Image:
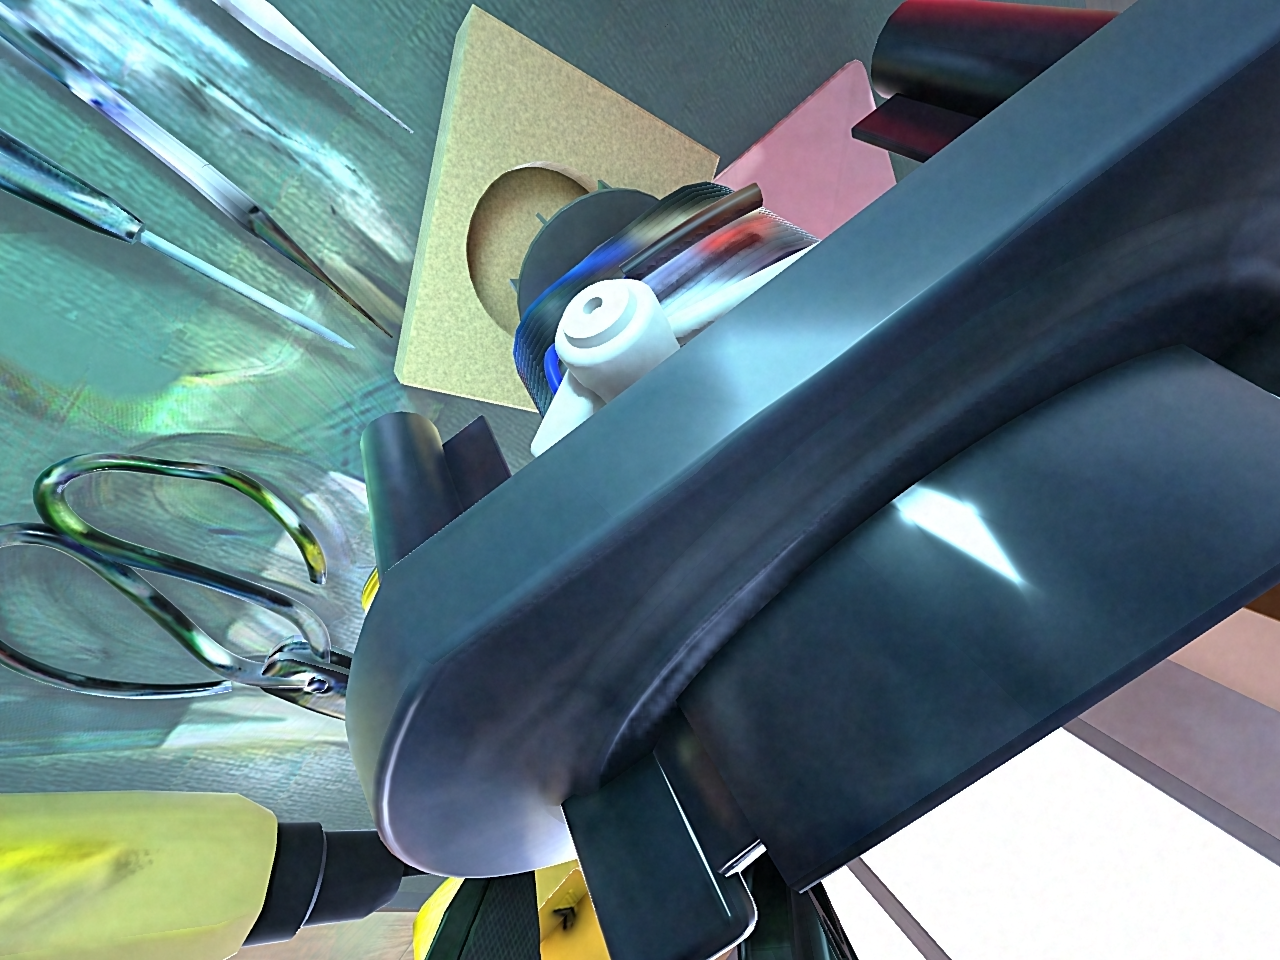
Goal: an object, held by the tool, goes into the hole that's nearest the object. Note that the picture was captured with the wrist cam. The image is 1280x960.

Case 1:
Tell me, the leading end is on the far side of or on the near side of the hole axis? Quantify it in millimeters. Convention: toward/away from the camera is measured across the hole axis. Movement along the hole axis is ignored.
Far side, 7.4 mm
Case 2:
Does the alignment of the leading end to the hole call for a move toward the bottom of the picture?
No
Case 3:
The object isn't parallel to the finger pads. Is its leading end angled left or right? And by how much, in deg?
Left, 19.9°
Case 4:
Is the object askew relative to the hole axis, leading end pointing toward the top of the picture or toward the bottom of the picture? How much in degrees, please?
Up, 21.5°
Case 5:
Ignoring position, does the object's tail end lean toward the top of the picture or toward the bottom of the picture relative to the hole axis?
Down
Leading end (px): x=600, y=281
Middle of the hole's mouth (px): x=555, y=261
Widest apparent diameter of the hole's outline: 190 px
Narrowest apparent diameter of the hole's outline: 163 px
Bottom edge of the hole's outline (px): x=558, y=350
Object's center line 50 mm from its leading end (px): x=665, y=352
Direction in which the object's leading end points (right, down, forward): [-0.43, -0.65, 0.62]
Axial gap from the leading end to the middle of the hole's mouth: 25.8 mm
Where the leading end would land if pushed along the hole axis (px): x=573, y=280
